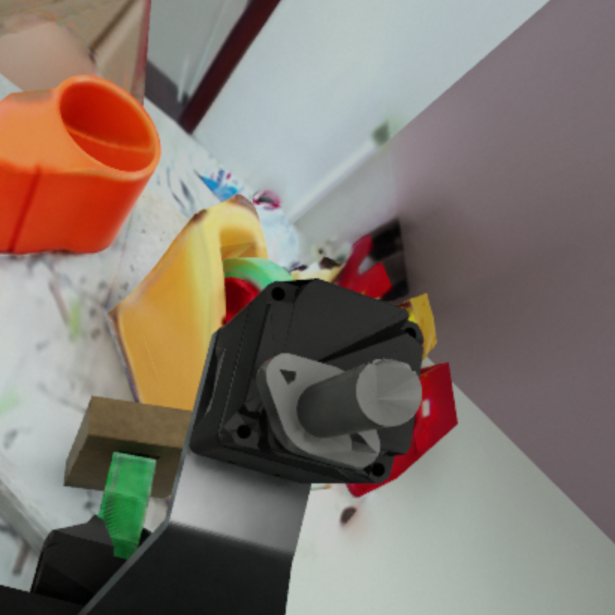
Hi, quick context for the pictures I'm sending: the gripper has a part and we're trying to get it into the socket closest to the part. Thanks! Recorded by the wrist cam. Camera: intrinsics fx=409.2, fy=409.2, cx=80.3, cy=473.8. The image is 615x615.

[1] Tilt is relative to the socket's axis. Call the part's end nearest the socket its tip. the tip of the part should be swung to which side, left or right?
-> left

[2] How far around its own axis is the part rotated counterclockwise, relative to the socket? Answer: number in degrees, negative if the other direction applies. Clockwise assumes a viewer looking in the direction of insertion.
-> 16

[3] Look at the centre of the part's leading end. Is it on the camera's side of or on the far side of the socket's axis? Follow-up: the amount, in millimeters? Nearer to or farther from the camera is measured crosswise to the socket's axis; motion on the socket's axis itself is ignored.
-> Can't tell exactly from this view: probably between 11.0 mm to the camera's side and 1.0 mm to the far side. I'd look again from closer, or from another side.

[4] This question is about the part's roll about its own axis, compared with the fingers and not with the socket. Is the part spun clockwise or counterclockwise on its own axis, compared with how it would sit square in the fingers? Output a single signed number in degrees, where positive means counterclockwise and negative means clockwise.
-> 16

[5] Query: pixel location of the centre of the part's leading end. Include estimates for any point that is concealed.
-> [135, 461]

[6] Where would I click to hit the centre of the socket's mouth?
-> [134, 459]

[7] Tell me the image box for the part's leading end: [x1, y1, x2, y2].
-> [113, 451, 156, 471]

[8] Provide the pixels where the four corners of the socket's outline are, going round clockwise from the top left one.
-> [118, 450], [160, 456], [148, 466], [109, 461]

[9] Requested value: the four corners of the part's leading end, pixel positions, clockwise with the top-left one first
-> [113, 451], [156, 459], [155, 471], [116, 463]

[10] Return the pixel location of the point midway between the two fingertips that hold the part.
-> [115, 532]

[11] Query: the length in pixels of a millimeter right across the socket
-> 2.0

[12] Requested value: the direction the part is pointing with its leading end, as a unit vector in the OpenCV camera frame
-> [0.24, -0.94, 0.23]

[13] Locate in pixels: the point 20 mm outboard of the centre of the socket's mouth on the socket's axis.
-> [131, 497]

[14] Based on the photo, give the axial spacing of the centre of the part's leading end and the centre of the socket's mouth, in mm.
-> 3.8 mm

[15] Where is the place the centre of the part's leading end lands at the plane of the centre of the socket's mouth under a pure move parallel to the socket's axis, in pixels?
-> [135, 454]
